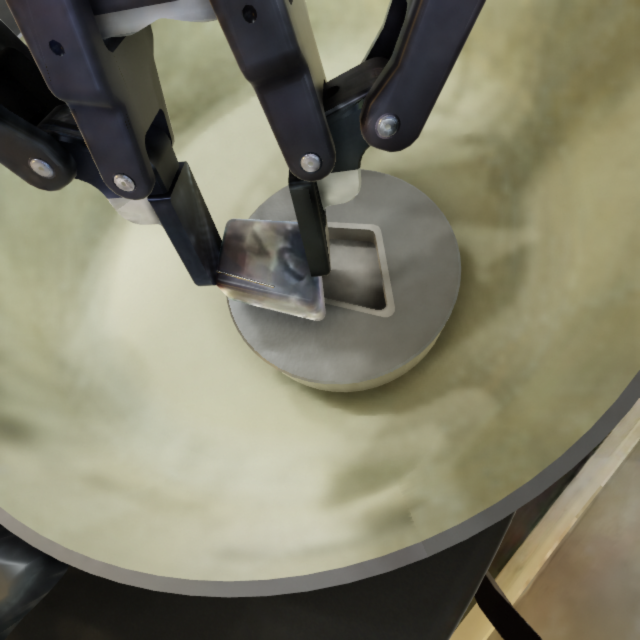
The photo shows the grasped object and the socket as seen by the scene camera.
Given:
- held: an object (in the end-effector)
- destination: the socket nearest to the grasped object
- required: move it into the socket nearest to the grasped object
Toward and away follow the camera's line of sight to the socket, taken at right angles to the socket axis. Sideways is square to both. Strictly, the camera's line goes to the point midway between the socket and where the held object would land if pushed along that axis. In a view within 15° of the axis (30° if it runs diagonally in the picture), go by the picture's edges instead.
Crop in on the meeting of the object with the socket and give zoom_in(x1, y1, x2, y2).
zoom_in(130, 170, 420, 460)
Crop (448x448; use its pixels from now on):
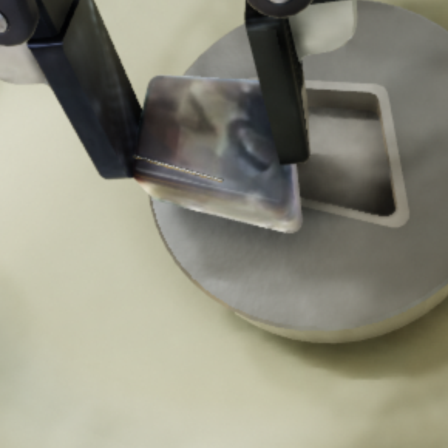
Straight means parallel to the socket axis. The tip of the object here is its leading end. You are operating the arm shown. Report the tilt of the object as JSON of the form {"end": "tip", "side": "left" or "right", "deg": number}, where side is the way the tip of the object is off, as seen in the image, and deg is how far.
{"end": "tip", "side": "left", "deg": 2}
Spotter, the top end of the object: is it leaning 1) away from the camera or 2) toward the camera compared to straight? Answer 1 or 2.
1
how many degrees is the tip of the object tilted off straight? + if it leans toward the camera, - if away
+3°
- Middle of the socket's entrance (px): (318, 147)
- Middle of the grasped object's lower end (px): (231, 167)
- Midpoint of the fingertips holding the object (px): (212, 144)
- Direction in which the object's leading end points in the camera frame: [0.16, 0.36, 0.92]
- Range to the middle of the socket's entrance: 14.6 cm
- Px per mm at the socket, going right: 3.8
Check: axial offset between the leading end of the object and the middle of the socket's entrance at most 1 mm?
No
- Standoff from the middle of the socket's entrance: 0.49 cm
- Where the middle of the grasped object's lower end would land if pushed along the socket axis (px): (236, 174)
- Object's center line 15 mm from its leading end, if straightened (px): (213, 140)
